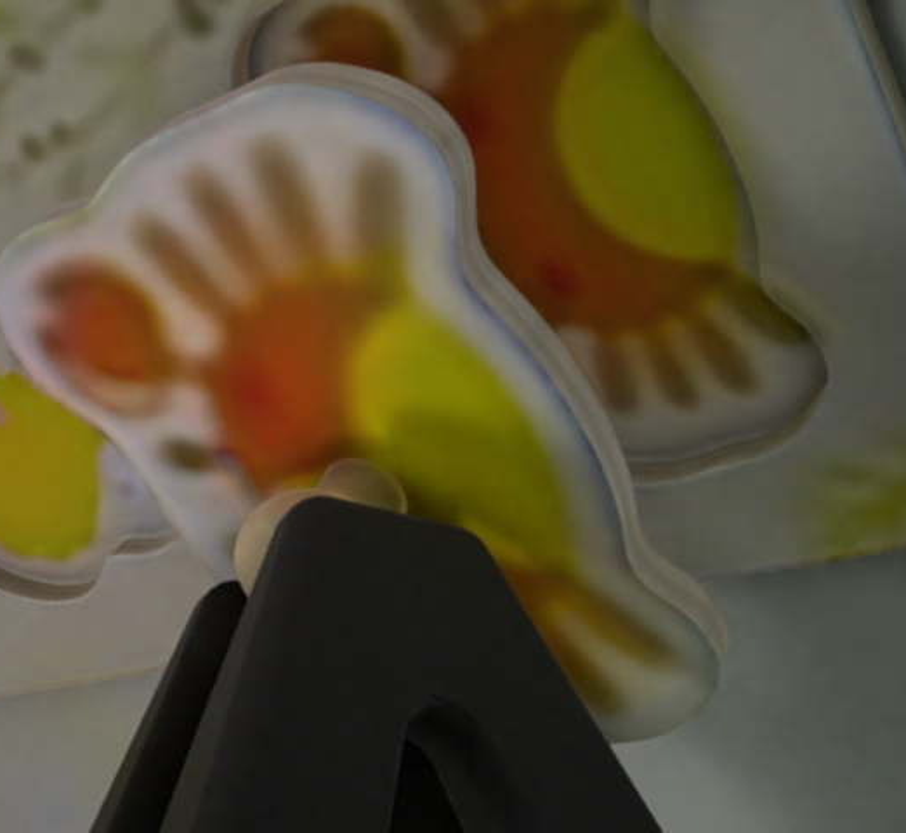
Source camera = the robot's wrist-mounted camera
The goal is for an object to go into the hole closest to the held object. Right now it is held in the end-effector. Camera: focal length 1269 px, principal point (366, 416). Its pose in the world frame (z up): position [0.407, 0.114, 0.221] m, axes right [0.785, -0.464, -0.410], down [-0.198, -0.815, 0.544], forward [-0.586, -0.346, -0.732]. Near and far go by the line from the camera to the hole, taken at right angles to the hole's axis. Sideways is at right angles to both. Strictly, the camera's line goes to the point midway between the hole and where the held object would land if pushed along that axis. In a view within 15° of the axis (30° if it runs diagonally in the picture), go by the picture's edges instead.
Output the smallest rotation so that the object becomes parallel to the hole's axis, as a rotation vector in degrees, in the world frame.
[-2, 0, 0]

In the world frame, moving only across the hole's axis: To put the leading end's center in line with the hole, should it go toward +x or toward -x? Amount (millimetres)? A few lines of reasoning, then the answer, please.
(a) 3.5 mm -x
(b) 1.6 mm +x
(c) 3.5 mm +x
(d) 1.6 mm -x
Move to the right ≈ -0.6 mm, along [0.52, -0.85, 0.00]
Move away from the viewer ≈ -4.5 mm, along [-0.85, -0.52, 0.00]
x: -0.6 × 0.52 + -4.5 × -0.85 = 3.5 mm
Answer: c

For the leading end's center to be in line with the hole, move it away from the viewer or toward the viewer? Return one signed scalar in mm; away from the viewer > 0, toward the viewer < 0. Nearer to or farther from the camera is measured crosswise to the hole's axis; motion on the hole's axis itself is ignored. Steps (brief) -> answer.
Leading end at (359, 459), hole at (515, 234)
Gap along the axis ≈ 32.1 mm
Pushed straight in, it lands at (497, 270)
Its miss has a component of 39.8 px away from the viewer
Scale that way ≈ 8.9 px/mm
Offset = 39.8 / 8.9 = 4.5 mm
Answer: -4.5

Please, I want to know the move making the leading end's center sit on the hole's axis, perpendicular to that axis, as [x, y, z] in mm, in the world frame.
[3.5, 2.9, 0.0]

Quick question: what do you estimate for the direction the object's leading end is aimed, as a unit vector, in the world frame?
[-0.01, 0.03, -1.00]

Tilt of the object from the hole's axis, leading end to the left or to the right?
left

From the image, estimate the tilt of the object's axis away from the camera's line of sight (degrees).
45

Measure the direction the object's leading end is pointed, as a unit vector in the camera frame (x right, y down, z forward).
[0.39, -0.57, 0.73]
